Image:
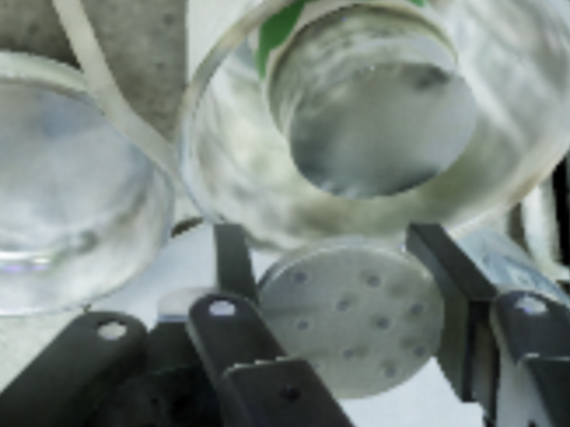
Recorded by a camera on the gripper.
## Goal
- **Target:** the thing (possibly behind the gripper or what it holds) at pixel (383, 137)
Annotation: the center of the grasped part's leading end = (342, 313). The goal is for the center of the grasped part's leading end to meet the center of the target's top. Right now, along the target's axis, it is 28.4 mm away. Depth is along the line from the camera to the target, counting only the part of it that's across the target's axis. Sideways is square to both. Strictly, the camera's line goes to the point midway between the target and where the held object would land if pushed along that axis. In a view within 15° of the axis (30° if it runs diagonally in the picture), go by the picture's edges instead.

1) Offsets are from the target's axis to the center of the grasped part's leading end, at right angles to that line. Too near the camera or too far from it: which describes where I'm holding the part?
Too far from it.
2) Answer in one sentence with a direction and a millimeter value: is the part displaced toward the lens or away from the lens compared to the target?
It is displaced 15.6 mm away from the lens.
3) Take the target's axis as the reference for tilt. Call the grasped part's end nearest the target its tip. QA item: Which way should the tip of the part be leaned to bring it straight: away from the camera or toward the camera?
The tip should be leaned 16° toward the camera.
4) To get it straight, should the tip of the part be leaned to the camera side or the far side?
Lean it 16° to the camera side.
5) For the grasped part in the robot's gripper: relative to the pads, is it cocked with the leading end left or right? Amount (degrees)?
Unclear from this view: somewhere between 21° left and 12° right. A closer look or another angle would help.
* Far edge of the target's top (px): (401, 196)
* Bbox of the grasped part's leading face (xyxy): [246, 233, 438, 385]
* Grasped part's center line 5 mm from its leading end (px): (346, 330)
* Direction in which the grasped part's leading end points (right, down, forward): [0.03, -0.39, 0.92]
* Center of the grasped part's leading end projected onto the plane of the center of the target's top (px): (312, 209)
